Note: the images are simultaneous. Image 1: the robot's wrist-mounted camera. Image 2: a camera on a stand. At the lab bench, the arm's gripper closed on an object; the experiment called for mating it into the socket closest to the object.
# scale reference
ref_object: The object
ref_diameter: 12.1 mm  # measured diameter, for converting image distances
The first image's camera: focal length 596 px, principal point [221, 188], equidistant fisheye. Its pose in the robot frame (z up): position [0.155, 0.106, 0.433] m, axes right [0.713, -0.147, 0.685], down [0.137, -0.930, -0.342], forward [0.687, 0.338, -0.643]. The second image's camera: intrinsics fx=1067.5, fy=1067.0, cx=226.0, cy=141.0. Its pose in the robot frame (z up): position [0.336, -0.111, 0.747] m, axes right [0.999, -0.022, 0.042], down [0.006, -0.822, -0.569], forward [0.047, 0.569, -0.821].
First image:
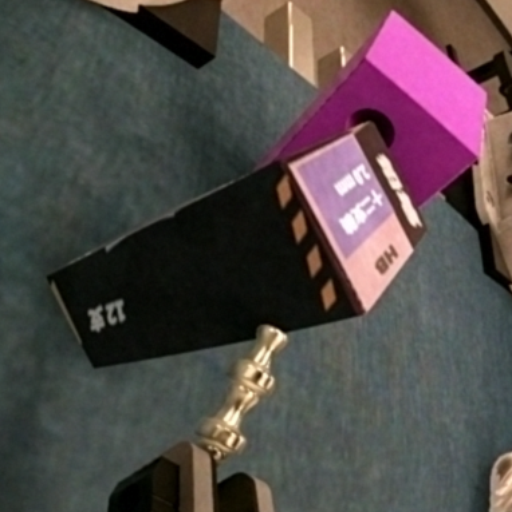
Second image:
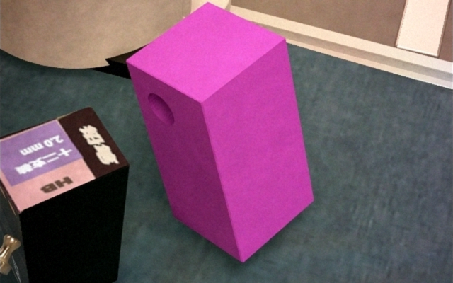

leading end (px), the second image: [14, 237]
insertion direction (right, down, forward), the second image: [0.70, -0.57, 0.43]
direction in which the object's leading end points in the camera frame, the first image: [0.46, -0.78, 0.43]
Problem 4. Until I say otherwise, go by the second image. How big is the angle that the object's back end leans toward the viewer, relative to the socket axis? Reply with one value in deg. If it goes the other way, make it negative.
-10
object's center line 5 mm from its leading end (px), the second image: [8, 247]
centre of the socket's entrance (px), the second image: [161, 109]
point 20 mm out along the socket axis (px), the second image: [129, 133]
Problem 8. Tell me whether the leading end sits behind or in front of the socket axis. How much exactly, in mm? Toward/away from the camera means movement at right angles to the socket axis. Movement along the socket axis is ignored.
behind, 3.0 mm
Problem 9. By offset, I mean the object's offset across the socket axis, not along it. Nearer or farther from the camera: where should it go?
nearer
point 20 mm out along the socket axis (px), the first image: [356, 160]
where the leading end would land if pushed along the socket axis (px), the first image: [363, 146]
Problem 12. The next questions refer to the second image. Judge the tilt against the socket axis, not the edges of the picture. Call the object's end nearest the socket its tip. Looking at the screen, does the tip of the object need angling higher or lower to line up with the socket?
Lower
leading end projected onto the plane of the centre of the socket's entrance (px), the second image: [166, 121]
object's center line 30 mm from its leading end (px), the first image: [218, 438]
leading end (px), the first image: [275, 329]
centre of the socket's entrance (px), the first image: [369, 131]
